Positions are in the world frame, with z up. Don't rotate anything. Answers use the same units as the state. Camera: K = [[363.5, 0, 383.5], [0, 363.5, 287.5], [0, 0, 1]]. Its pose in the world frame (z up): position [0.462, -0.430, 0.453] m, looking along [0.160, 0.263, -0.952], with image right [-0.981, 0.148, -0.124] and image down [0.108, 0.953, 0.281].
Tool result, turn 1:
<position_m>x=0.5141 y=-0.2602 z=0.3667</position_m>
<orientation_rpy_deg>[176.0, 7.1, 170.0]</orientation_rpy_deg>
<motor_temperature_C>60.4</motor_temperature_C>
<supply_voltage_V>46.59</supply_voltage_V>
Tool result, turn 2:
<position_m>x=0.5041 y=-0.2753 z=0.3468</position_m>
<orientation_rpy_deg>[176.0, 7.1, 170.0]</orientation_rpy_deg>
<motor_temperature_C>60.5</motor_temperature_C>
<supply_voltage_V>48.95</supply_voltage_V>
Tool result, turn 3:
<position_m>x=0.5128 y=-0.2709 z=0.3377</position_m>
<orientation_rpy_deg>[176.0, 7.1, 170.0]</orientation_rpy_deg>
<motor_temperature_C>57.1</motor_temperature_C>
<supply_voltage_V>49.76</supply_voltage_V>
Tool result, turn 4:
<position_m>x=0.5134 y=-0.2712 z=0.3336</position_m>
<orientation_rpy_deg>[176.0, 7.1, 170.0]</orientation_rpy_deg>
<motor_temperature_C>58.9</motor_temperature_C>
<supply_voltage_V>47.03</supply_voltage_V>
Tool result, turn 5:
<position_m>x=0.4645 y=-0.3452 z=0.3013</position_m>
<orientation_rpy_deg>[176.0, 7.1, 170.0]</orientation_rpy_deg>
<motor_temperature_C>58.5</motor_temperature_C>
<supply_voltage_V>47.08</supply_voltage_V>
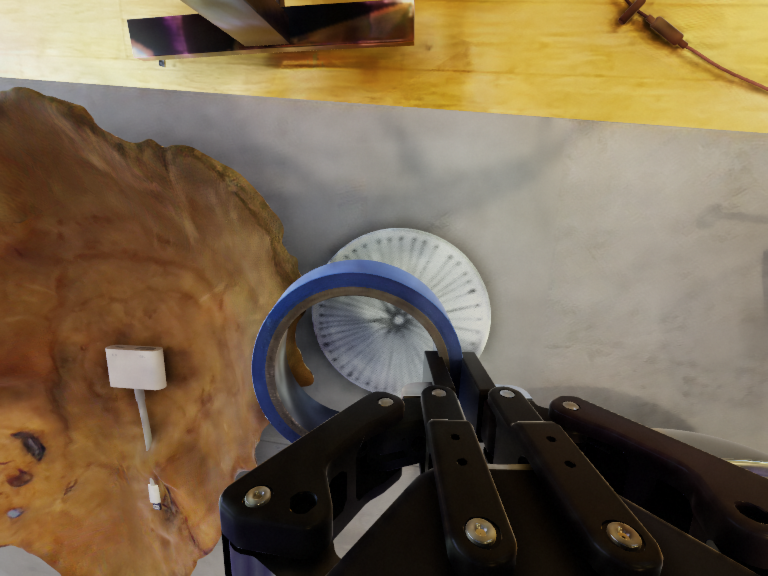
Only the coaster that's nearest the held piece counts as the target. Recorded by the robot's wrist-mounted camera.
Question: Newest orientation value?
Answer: [176.0, 7.1, 170.0]
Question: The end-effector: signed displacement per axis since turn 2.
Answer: x=-0.0396 y=-0.0699 z=-0.0455
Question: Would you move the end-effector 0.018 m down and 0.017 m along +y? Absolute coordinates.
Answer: x=0.4645 y=-0.3282 z=0.2833
